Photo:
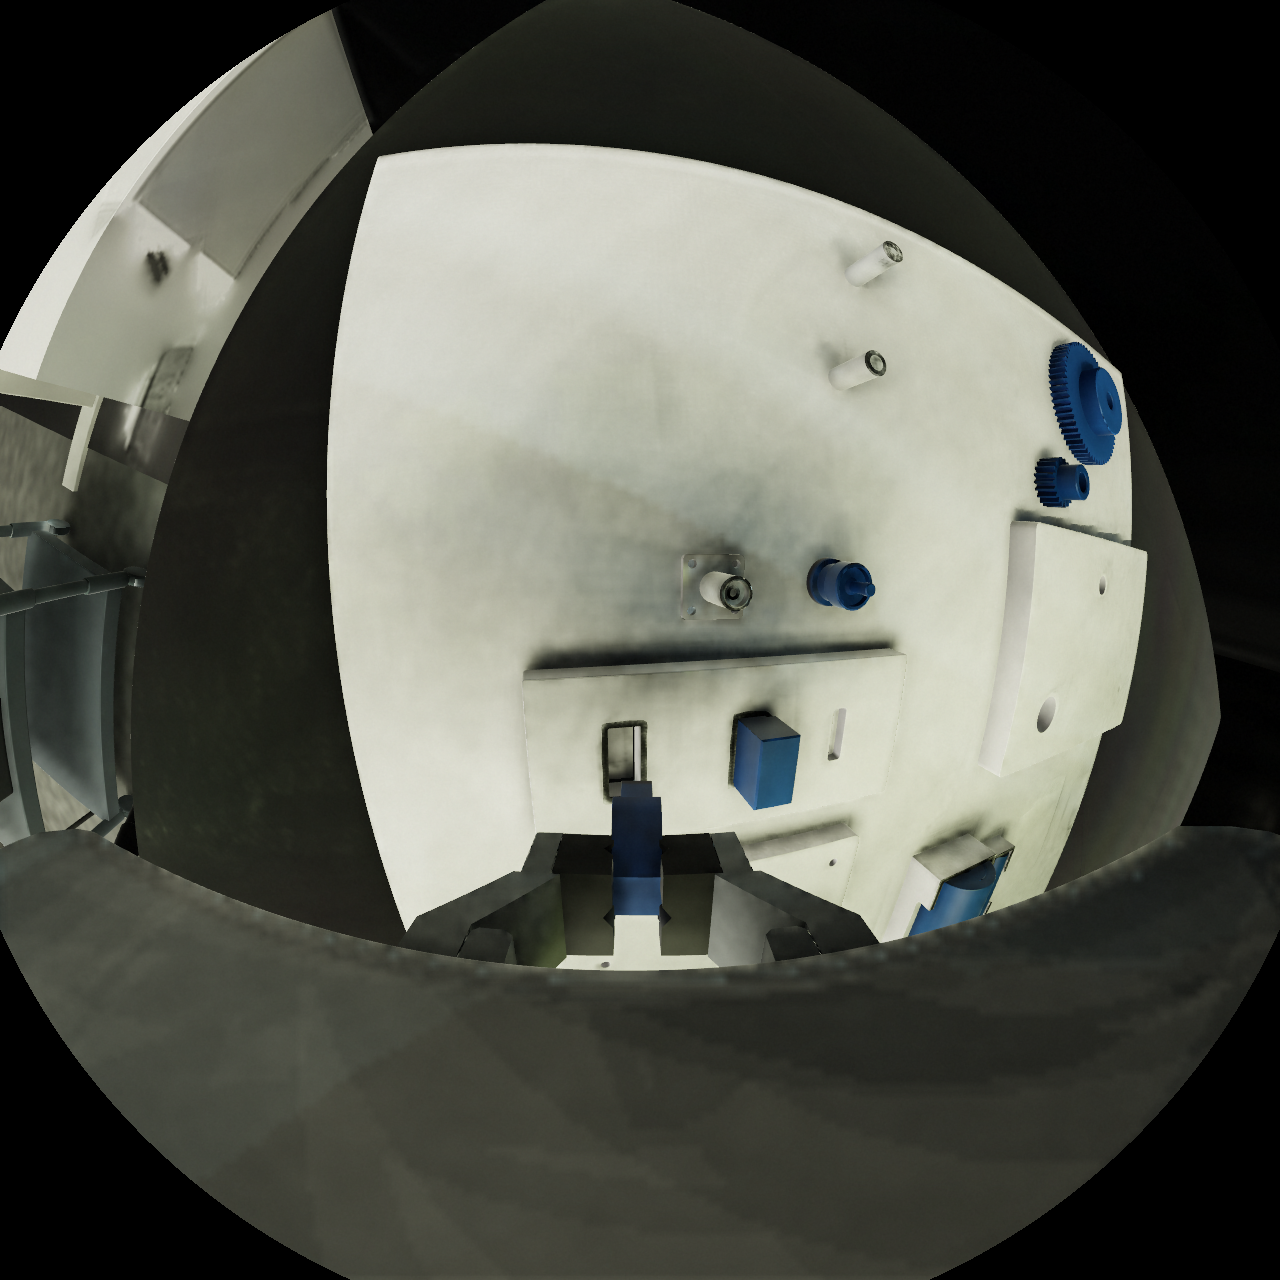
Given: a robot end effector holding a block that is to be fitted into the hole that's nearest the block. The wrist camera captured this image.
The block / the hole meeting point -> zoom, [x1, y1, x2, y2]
[510, 680, 760, 930]
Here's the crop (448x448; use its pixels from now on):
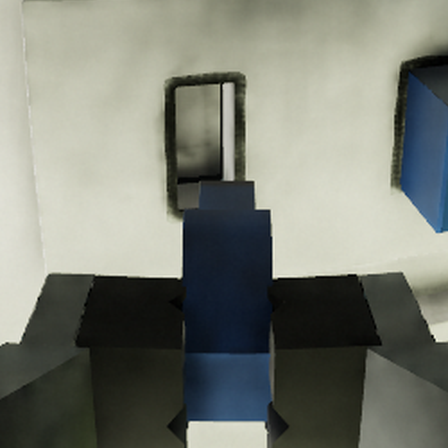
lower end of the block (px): (226, 243)
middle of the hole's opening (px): (205, 149)
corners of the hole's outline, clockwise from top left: (174, 86), (235, 82), (235, 206), (177, 212)
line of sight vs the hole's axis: 29°
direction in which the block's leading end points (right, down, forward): [-0.01, -0.23, 0.97]
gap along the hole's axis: 23 mm
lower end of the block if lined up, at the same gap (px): (240, 230)
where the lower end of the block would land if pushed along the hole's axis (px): (194, 160)
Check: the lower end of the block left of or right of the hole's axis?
left
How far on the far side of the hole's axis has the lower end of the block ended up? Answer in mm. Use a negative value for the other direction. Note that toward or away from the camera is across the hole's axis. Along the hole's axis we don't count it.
1
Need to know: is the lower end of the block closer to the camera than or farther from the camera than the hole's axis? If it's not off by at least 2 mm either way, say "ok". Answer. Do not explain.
ok
